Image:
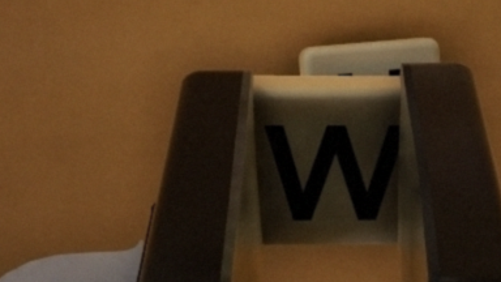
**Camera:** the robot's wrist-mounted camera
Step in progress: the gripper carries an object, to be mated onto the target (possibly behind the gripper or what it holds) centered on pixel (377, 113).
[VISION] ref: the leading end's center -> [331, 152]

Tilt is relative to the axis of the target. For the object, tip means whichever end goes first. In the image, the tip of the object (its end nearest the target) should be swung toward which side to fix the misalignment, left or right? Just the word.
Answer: left

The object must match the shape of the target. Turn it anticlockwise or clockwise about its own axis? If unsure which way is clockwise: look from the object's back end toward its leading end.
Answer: Anticlockwise

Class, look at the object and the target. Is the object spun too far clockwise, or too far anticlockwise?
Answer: clockwise

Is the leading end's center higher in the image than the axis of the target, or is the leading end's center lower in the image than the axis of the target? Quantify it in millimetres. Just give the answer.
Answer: 1 mm lower

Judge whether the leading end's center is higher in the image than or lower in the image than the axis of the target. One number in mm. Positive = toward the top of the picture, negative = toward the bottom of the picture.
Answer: -1

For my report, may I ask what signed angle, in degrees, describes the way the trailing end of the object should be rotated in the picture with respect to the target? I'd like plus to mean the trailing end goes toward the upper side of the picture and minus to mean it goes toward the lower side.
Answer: +23°

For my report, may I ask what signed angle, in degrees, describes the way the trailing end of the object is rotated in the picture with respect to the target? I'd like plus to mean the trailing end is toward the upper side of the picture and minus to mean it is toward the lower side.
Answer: -23°

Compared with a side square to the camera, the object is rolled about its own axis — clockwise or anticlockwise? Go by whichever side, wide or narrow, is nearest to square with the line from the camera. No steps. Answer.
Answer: Clockwise

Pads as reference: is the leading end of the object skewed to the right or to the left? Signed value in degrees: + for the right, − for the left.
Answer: 0

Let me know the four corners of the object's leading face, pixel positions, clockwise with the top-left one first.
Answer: [239, 71], [424, 72], [415, 226], [244, 227]

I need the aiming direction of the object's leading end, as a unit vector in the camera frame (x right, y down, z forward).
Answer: [-0.05, -0.48, 0.88]

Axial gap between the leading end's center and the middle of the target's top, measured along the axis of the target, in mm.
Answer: 28 mm

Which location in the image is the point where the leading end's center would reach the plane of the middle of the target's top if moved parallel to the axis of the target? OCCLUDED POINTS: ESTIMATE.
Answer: [284, 126]

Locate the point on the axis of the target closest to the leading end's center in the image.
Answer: [444, 136]
